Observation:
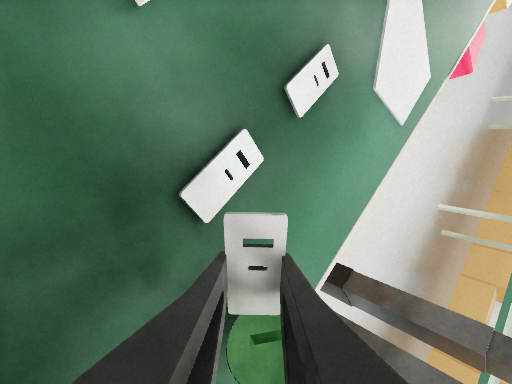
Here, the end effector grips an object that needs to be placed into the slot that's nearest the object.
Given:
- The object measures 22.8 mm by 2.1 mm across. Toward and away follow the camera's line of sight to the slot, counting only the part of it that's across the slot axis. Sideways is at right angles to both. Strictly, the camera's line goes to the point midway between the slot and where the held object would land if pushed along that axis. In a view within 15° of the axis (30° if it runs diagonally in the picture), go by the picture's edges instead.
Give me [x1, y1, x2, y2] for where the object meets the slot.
[130, 174, 340, 384]
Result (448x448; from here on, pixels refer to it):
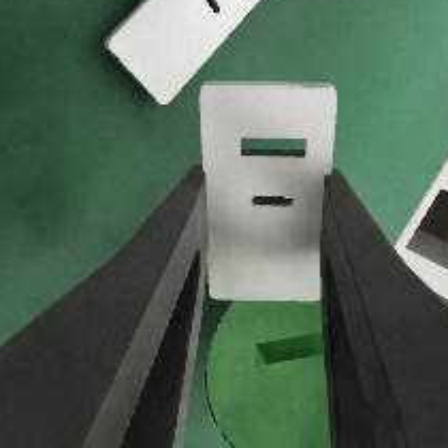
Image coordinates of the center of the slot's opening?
(311, 344)
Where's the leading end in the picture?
(265, 296)
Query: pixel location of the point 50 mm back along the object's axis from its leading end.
(268, 89)
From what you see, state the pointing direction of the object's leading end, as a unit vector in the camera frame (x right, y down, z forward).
[-0.01, 0.89, 0.46]
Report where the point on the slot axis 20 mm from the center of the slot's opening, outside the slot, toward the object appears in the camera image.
(283, 286)
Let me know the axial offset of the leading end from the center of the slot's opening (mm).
18 mm
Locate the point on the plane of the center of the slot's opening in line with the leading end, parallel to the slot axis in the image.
(291, 347)
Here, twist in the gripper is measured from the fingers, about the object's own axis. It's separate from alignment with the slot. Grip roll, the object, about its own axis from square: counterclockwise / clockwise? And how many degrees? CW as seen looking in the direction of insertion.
Counterclockwise, 1°
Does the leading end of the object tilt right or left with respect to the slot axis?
Left
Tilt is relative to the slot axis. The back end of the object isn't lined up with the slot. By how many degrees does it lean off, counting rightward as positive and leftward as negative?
+18°
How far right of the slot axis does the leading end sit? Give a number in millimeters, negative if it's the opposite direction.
-4
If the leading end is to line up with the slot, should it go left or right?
Right
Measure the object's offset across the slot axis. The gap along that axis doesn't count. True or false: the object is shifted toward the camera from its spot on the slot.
False
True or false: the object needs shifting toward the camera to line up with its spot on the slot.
True
